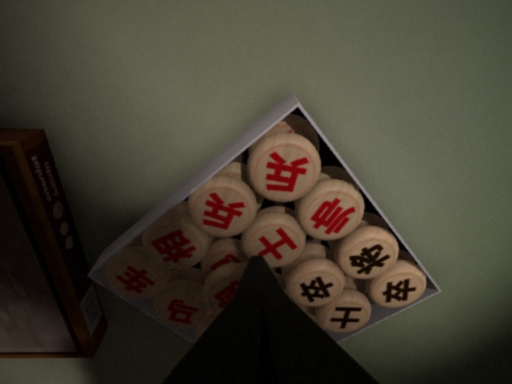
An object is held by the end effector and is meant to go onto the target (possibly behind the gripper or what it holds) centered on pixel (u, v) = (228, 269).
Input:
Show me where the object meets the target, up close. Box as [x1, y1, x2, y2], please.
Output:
[170, 200, 290, 320]
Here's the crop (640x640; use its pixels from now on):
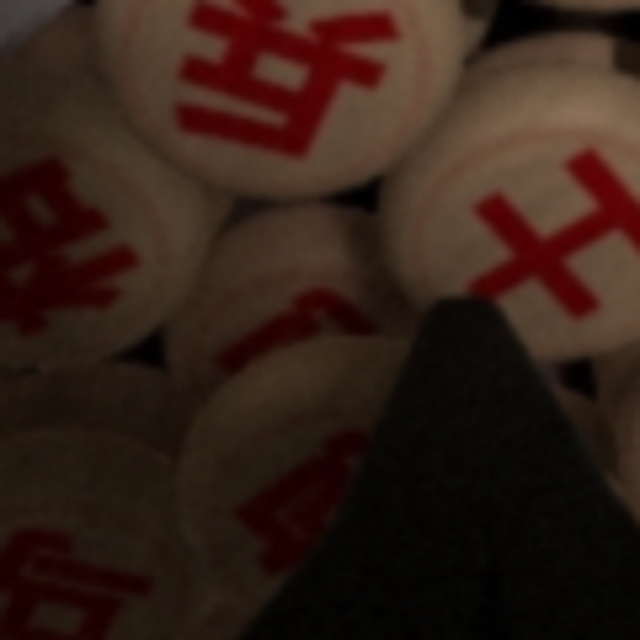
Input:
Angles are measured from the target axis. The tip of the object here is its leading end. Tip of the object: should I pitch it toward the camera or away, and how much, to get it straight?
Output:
Toward, 7°
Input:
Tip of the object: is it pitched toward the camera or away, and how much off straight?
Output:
Away, 7°
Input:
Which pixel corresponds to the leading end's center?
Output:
(352,455)
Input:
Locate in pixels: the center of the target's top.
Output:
(314,370)
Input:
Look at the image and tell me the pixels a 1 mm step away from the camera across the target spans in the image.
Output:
8.7
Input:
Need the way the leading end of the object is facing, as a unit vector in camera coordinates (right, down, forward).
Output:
[-0.01, -0.38, 0.93]
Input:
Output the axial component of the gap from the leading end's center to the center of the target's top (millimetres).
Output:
9.2 mm
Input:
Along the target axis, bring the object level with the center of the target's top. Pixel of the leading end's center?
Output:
(355,374)
